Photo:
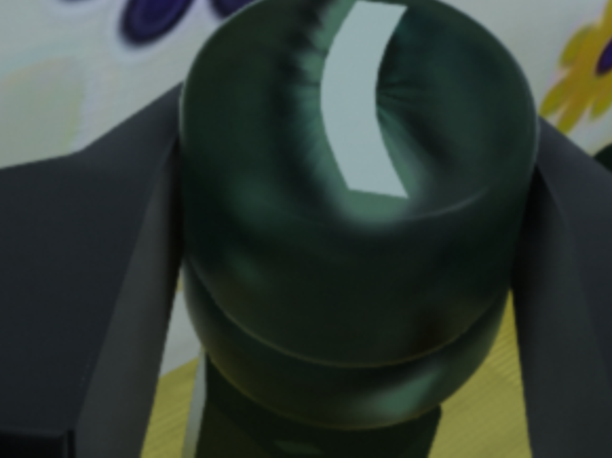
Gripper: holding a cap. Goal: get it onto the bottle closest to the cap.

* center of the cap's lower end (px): [341, 287]
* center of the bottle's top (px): [320, 365]
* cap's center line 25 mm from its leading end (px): [357, 117]
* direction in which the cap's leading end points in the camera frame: [-0.02, 0.78, 0.63]
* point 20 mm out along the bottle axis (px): [356, 220]
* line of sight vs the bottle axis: 43.6 degrees
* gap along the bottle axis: 11 mm
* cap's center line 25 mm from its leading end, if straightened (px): [392, 83]
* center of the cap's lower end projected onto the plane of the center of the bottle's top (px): [321, 368]
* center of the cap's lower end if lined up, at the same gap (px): [340, 285]
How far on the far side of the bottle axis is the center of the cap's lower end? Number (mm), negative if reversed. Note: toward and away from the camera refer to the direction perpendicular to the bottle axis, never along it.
0
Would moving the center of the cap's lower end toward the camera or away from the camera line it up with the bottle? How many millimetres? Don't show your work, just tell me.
0 mm
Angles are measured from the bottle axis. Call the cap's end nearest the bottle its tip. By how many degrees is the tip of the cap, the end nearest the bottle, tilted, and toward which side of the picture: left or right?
5.2° to the right
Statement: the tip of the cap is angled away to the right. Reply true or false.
true
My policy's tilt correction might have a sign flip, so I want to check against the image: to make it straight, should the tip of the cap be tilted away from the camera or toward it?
The tip should be tilted toward the camera.
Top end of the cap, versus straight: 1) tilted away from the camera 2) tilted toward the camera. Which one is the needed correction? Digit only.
1
